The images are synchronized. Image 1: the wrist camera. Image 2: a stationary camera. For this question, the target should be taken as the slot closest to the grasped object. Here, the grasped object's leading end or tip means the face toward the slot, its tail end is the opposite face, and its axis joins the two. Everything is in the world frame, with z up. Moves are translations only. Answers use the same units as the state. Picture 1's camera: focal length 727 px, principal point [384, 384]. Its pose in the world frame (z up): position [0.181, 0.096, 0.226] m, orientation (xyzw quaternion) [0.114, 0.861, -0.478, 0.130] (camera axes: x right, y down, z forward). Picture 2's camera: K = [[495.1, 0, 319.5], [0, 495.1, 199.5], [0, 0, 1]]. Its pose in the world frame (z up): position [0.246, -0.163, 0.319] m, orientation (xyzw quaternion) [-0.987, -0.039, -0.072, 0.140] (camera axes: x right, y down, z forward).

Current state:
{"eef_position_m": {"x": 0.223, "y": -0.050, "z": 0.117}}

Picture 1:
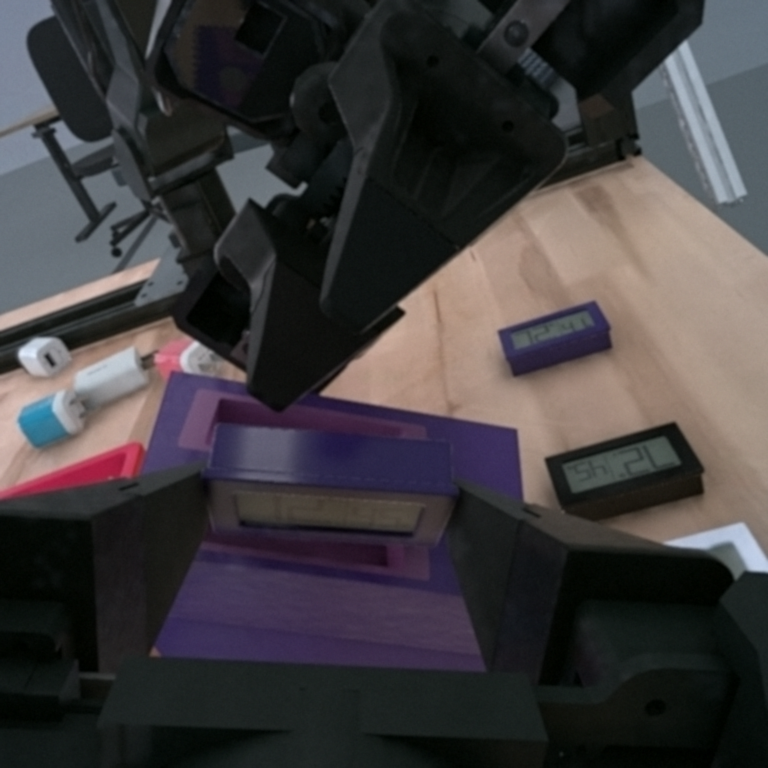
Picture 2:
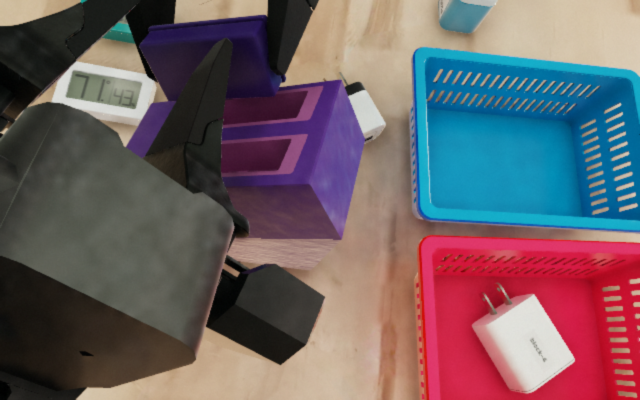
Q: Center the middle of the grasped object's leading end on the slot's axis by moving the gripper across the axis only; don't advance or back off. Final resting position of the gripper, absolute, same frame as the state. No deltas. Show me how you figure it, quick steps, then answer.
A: Now at {"x": 0.223, "y": -0.050, "z": 0.117}
Move by {"x": 0.005, "y": -0.002, "z": 0.004}
x: 0.223 + 0.005 = 0.228
y: -0.050 - 0.002 = -0.052
z: 0.117 + 0.004 = 0.121
=> {"x": 0.228, "y": -0.052, "z": 0.121}
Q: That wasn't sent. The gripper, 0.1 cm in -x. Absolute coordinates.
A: {"x": 0.222, "y": -0.050, "z": 0.117}
